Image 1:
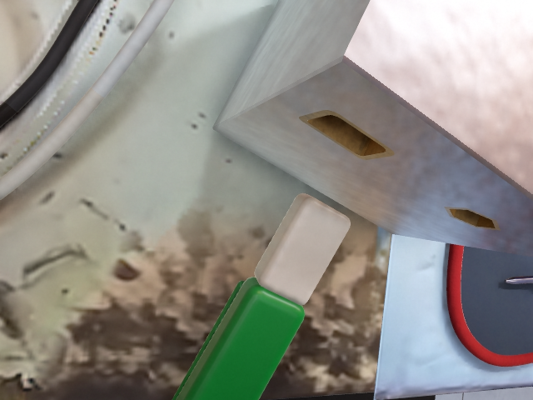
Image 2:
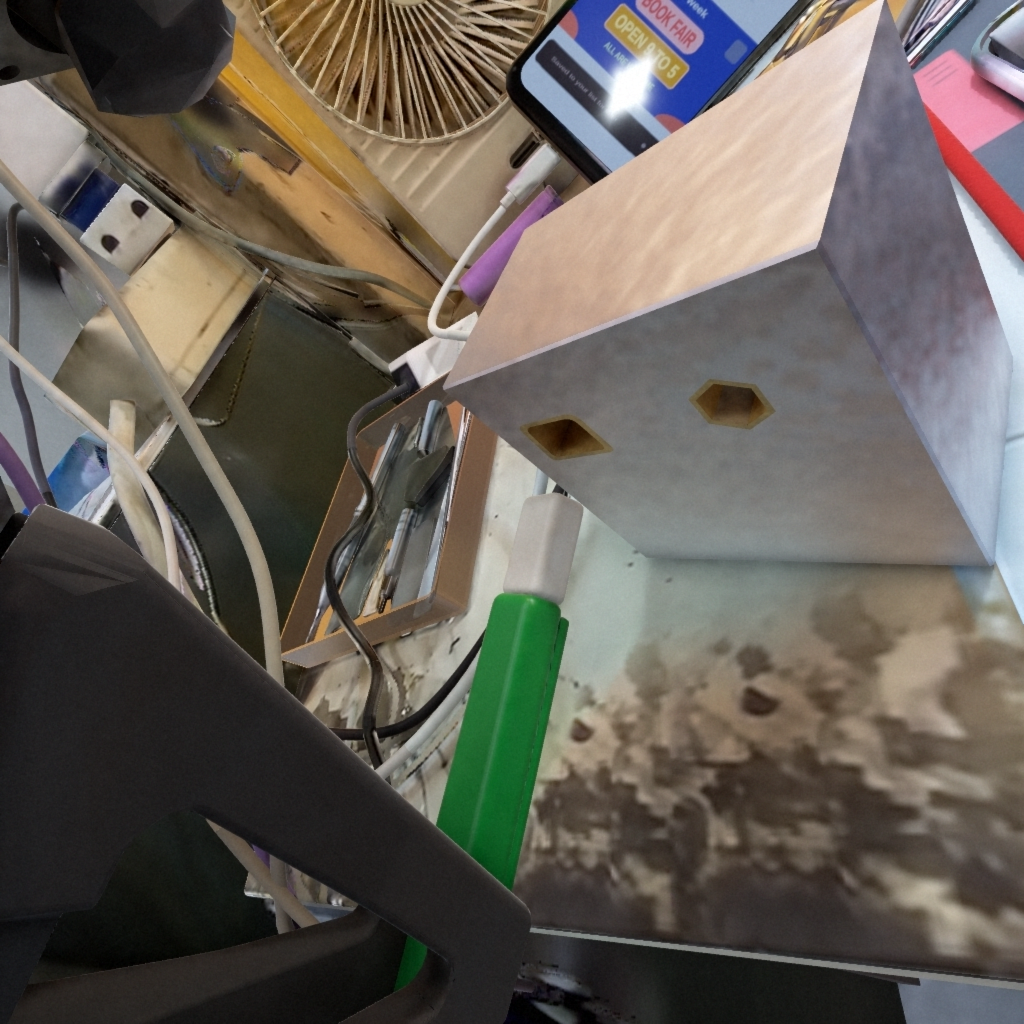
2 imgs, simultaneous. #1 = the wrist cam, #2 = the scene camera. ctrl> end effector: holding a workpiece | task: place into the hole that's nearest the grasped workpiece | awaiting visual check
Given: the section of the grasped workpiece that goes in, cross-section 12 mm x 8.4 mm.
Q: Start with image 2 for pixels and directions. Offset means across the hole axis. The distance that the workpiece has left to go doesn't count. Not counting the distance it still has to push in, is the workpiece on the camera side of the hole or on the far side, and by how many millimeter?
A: On the camera side, 1.3 mm.

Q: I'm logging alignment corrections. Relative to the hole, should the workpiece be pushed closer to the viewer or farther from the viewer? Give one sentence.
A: It should be pushed farther from the viewer.

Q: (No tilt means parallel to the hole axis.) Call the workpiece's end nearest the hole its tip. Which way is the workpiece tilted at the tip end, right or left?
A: Left

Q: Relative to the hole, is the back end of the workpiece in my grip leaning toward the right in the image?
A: Yes

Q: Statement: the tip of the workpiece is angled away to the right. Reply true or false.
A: false

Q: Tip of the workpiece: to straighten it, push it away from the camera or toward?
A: Away

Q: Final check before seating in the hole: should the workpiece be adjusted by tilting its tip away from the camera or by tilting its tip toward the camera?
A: It should be adjusted by tilting its tip 6° away from the camera.

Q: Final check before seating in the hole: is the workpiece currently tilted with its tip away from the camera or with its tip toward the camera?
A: It is tilted with its tip 6° toward the camera.

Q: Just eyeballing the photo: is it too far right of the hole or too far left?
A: It's too far right.

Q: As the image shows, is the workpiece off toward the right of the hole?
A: Yes
